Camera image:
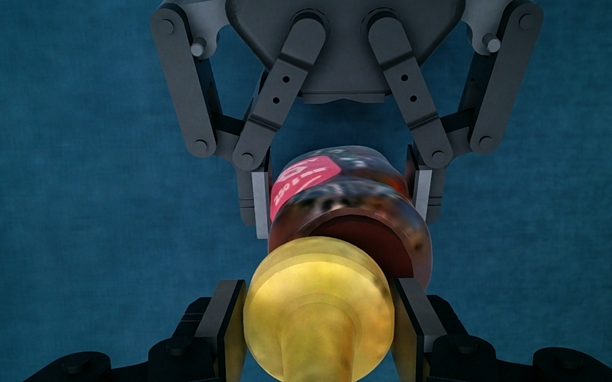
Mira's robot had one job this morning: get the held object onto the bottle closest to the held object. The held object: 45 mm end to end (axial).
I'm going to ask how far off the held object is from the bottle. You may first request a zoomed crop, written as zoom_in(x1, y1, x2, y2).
zoom_in(140, 12, 510, 382)
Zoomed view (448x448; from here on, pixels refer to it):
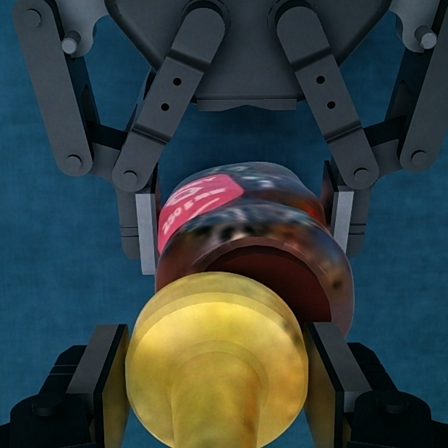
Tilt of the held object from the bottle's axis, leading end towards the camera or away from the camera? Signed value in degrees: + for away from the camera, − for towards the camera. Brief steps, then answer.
Leading end at (216, 351)
30 mm back along its center line: (216, 420)
If it were straight, that would be at (219, 411)
The difference has a component of 8.6 px away from the camera
At about 4.64 px/mm, that's 8.6 / 4.64 = 1.9 mm
Its tail end leans asin(1.9 / 30) = 4° that way, so its leading end points towards the camera
Answer: -4
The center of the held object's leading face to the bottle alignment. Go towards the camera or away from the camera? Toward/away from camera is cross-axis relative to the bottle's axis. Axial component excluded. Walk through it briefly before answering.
Leading end at (216, 351), bottle at (260, 322)
Gap along the axis ≈ 11.0 mm
Pushed straight on, it lands at (215, 334)
Its miss has a component of 4.8 px away from the camera
Scale that way ≈ 3.66 px/mm
Offset = 4.8 / 3.66 = 1.3 mm
Answer: Towards
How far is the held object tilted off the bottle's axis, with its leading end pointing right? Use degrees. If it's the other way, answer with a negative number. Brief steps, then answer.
Leading end at (216, 351)
30 mm back along its center line: (216, 420)
If it were straight, that would be at (219, 411)
The difference has a component of 4.5 px left
At about 5.05 px/mm, that's 4.5 / 5.05 = 0.9 mm
Its tail end leans asin(0.9 / 30) = 2° that way, so its leading end points right
Answer: 2
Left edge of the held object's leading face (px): (131, 362)
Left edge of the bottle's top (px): (189, 332)
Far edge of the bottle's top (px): (269, 387)
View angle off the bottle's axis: 21°
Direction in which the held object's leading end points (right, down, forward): [0.02, -0.26, 0.96]
